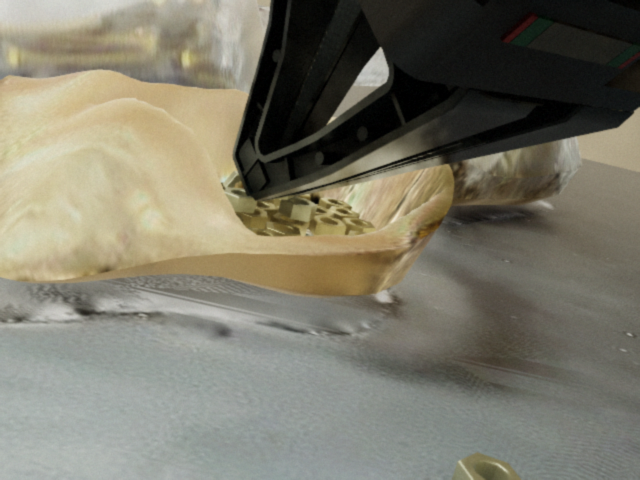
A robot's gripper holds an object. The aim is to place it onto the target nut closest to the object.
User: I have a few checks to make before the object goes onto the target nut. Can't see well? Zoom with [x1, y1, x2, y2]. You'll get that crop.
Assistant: [210, 150, 320, 260]
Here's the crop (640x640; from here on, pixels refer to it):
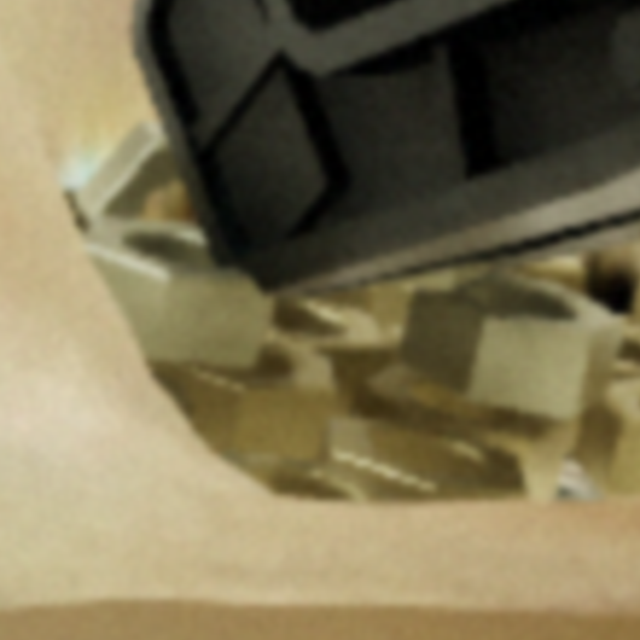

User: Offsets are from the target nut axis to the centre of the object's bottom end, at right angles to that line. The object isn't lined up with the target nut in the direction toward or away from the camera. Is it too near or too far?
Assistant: Too far

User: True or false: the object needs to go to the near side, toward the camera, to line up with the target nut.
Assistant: True

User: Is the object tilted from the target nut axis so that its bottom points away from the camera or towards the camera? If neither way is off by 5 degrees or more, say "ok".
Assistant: ok

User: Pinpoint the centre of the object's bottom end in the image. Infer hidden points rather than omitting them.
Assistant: [380, 263]

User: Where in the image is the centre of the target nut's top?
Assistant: [428, 450]

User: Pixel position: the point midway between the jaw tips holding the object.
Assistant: [305, 106]

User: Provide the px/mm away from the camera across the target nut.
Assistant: 7.1

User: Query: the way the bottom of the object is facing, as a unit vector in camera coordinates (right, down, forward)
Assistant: [-0.18, 0.95, 0.26]

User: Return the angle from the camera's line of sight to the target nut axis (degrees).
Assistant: 74

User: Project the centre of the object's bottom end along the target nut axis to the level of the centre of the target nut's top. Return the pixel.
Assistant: [355, 371]

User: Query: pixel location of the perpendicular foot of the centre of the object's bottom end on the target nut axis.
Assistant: [455, 338]
